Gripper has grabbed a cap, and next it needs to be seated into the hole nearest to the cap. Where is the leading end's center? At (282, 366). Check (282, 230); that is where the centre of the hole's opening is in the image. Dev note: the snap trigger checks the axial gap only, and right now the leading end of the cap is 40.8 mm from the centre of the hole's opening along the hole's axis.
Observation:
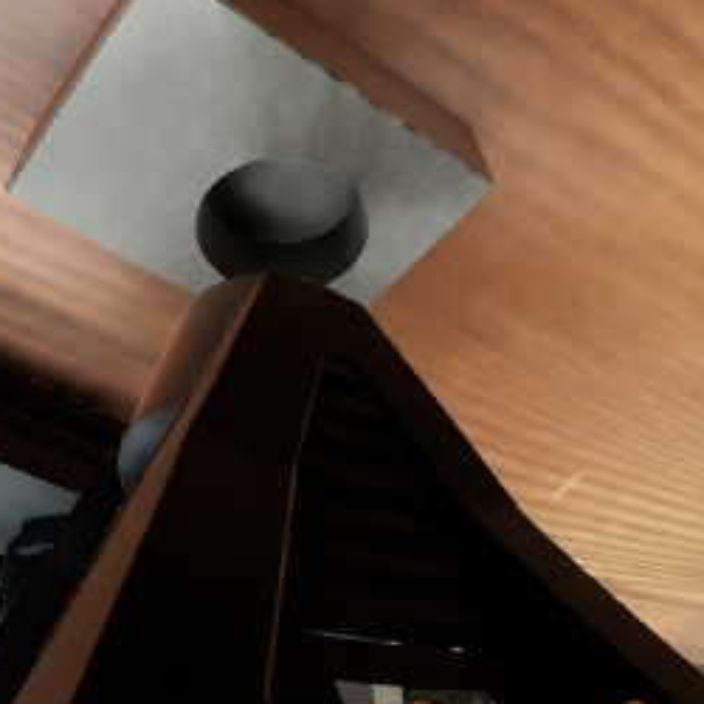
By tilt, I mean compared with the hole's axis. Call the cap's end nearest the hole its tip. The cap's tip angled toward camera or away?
away
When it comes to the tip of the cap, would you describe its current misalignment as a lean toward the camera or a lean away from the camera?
Away
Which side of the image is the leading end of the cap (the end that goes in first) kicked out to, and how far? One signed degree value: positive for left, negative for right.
-11.9°
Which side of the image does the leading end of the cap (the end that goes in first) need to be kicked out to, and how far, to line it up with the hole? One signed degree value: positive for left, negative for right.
11.9°
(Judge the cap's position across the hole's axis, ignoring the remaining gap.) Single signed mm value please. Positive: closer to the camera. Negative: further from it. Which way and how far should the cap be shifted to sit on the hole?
-6.9
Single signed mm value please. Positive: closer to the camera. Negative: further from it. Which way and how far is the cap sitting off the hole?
6.9
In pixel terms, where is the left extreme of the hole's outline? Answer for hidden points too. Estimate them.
(195, 232)
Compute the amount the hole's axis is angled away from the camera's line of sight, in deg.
37.9
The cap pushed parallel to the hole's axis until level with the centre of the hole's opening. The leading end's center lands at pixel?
(278, 200)
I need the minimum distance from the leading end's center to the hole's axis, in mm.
6.9
